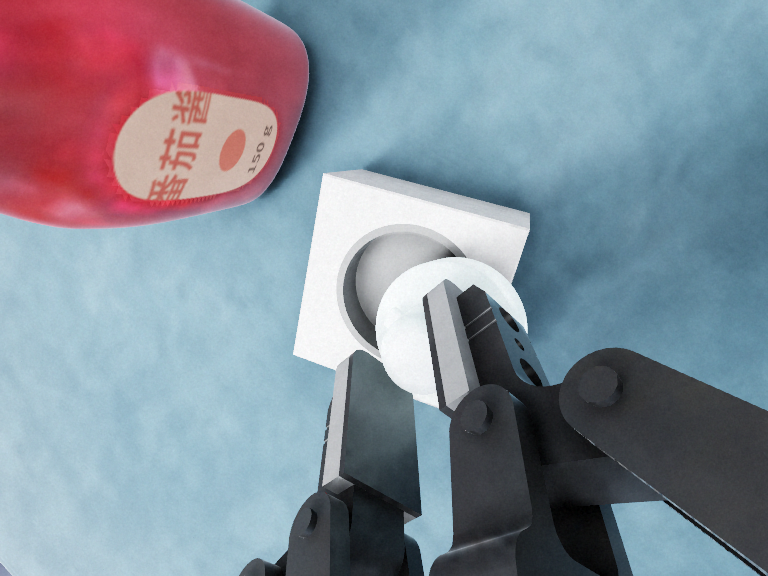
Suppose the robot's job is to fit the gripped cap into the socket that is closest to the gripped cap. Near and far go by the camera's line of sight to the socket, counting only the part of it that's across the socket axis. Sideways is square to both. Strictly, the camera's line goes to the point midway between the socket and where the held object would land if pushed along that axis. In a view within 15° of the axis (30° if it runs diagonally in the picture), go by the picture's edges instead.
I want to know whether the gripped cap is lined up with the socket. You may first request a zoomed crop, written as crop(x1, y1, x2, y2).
crop(280, 156, 700, 576)
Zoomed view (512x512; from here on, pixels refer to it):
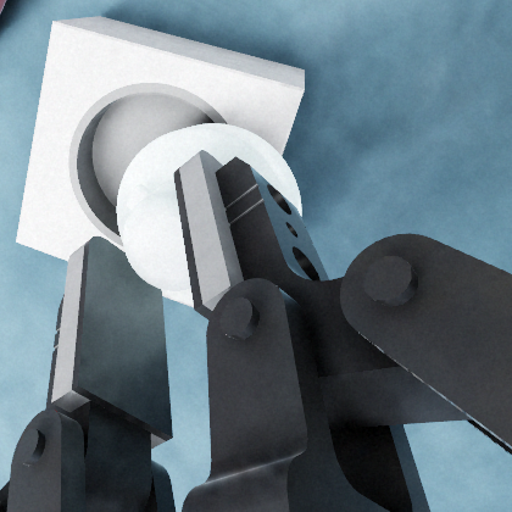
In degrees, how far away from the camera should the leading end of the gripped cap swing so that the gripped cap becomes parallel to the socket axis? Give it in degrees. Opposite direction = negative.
-2.8
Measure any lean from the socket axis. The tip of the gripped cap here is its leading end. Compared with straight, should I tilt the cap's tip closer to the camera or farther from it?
Closer to the camera.
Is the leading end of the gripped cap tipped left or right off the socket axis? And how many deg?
right, 10.4 deg
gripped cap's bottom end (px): (215, 206)
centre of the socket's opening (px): (152, 173)
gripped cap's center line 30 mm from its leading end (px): (174, 238)
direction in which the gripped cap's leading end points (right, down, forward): [0.42, -0.14, 0.90]
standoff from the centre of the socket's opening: 0.006 m
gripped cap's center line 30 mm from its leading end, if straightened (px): (193, 258)
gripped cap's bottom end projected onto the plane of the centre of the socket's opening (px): (218, 198)
